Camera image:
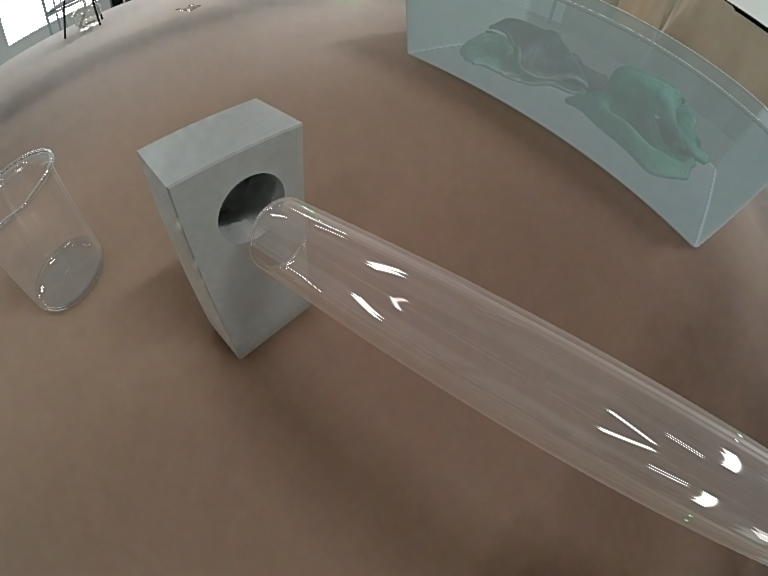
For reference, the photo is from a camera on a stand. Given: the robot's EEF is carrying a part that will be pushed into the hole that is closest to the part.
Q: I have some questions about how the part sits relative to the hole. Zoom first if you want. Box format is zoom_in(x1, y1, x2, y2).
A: zoom_in(210, 120, 590, 500)
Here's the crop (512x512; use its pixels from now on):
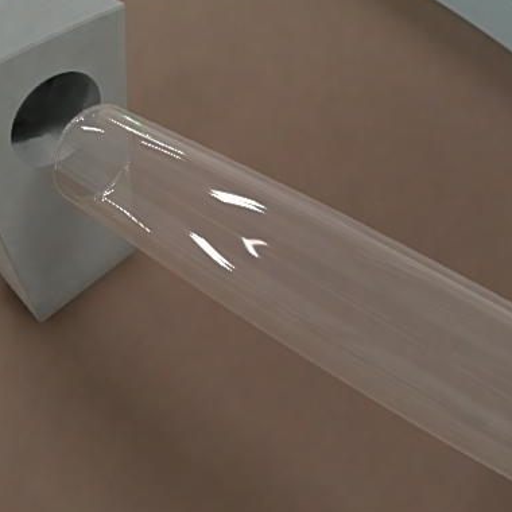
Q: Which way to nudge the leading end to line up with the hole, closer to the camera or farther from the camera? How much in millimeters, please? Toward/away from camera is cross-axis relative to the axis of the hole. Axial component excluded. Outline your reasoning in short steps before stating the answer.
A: Leading end at (94, 153), hole at (57, 120)
Gap along the axis ≈ 8.8 mm
Pushed straight in, it lands at (66, 128)
Its miss has a component of 11.3 px farther from the camera
Scale that way ≈ 3.66 px/mm
Offset = 11.3 / 3.66 = 3.1 mm
Answer: Closer, 3.1 mm
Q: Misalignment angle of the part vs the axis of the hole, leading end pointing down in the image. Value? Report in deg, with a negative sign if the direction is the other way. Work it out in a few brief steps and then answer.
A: Leading end at (94, 153)
50 mm back along its center line: (357, 303)
If it were straight, that would be at (328, 353)
The difference has a component of 53.0 px up in the image
At about 7.72 px/mm, that's 53.0 / 7.72 = 6.9 mm
Its back end leans asin(6.9 / 50) = 8° that way, so its leading end points down in the image
Answer: 8
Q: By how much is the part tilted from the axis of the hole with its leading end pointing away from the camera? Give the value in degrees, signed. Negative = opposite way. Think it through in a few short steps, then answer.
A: If it were straight, the part would be seen about 53° from end-on
It's seen about 45° from end-on
Its back end leans 53 - 45 = 8° closer to the camera, so its leading end points farther from the camera
Answer: 8
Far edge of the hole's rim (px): (82, 142)
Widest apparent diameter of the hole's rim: 109 px
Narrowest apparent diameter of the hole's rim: 72 px
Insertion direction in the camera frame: [-0.74, -0.60, 0.32]
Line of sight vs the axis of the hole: 47°
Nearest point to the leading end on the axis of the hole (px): (86, 146)
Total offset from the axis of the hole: 3.1 mm
